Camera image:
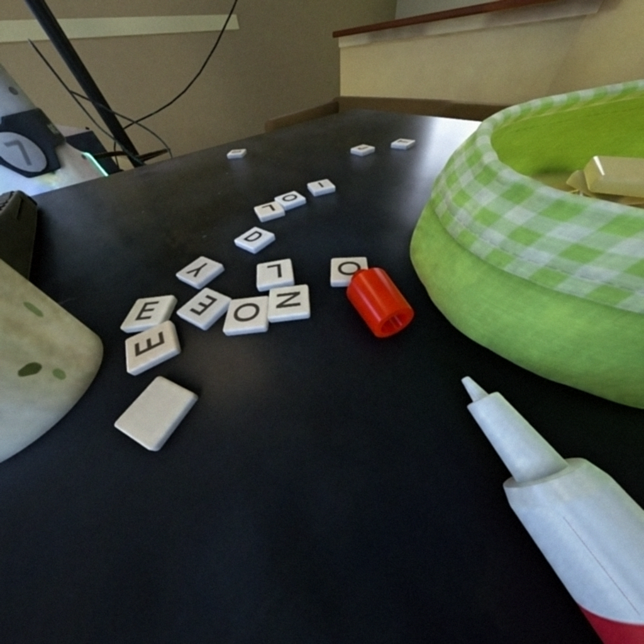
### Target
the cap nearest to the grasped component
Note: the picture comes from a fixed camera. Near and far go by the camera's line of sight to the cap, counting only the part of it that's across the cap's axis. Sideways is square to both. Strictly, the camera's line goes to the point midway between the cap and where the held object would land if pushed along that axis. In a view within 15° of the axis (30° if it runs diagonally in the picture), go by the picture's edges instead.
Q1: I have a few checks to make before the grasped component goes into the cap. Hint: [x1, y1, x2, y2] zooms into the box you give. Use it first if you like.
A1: [294, 160, 644, 510]
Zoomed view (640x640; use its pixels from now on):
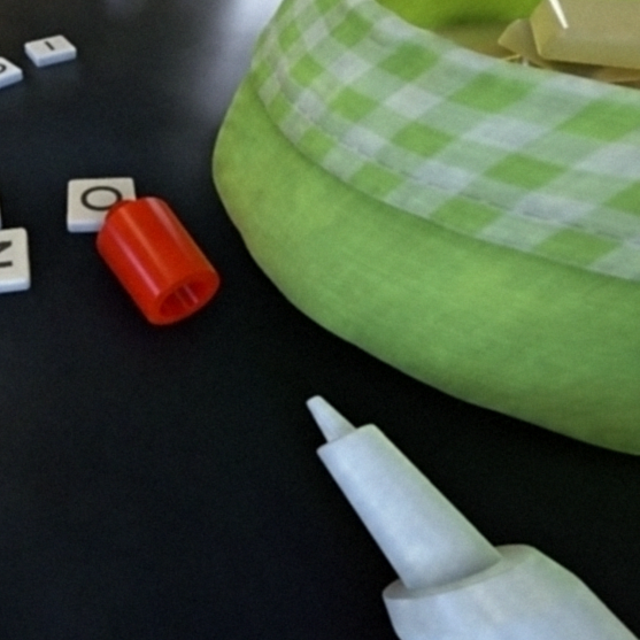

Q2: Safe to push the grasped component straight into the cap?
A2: No. Shift the grasped component 0.67 cm left and 0.33 cm farther from the camera. Then slide it straight in.

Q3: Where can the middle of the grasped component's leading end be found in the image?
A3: [312, 398]

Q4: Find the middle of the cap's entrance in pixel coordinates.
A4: [183, 299]

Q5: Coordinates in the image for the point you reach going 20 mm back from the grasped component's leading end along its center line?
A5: [434, 550]

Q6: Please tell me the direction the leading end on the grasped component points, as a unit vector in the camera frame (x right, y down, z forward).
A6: [-0.32, -0.73, 0.60]

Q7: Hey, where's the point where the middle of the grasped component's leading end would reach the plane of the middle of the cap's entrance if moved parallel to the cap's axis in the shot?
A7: [208, 273]

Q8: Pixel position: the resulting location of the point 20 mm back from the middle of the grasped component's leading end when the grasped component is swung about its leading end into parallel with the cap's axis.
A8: [436, 548]

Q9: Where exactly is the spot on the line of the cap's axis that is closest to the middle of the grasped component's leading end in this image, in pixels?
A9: [273, 422]
